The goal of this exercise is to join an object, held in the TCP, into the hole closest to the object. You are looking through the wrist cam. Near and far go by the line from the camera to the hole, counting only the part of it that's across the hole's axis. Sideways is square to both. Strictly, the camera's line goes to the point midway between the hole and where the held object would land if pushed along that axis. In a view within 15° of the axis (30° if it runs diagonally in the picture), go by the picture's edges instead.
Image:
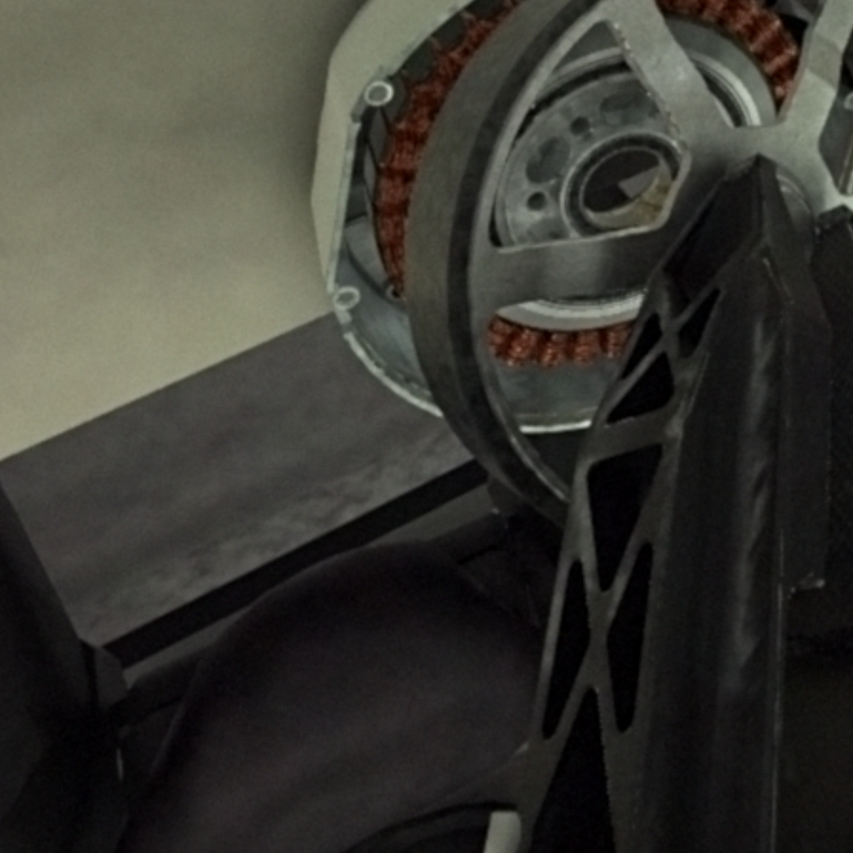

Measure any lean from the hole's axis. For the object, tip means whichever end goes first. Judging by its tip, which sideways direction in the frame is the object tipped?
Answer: Left

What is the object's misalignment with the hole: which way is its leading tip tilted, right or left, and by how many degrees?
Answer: Left, 21 degrees

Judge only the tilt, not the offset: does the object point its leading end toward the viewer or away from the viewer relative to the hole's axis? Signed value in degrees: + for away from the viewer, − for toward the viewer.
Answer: 14

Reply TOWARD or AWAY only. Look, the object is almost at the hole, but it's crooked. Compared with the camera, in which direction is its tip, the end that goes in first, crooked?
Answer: AWAY

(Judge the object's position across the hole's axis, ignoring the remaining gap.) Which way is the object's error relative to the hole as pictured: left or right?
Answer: Right

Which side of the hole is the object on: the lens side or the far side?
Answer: the lens side
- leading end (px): (650, 209)
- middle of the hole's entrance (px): (626, 189)
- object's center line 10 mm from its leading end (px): (684, 218)
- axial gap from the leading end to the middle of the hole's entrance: 11.0 mm
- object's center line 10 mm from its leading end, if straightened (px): (673, 244)
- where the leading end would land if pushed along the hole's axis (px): (627, 175)
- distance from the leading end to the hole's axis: 2.7 mm
